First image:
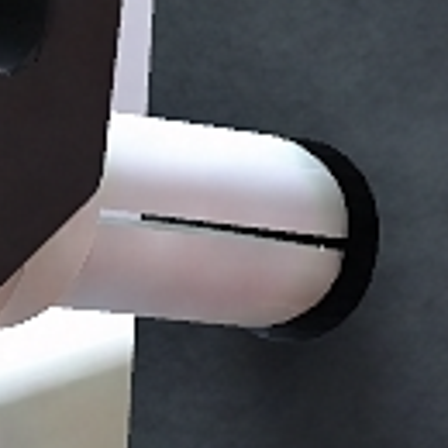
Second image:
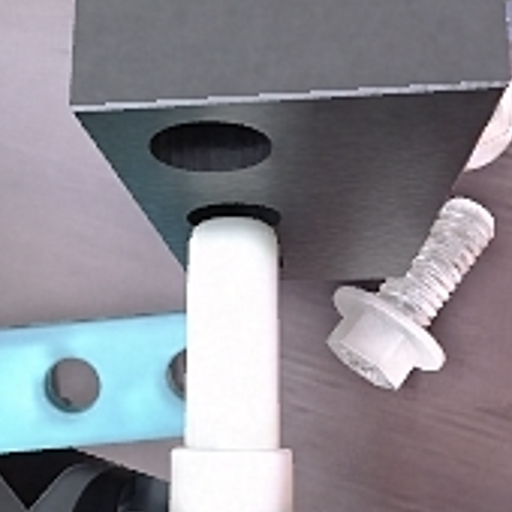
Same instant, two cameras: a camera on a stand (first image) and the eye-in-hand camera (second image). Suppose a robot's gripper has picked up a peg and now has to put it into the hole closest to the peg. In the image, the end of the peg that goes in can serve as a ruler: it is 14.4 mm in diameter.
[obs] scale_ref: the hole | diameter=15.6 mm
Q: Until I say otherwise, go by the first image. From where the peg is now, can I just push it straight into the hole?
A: Yes. It's lined up and straight, so slide it straight in.
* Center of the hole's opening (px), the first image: (291, 240)
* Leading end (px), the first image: (280, 233)
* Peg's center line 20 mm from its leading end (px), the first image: (126, 215)
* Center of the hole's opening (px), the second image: (234, 219)
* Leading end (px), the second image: (233, 226)
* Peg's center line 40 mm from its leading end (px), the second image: (231, 478)
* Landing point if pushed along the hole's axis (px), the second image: (233, 218)
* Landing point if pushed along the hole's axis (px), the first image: (291, 235)
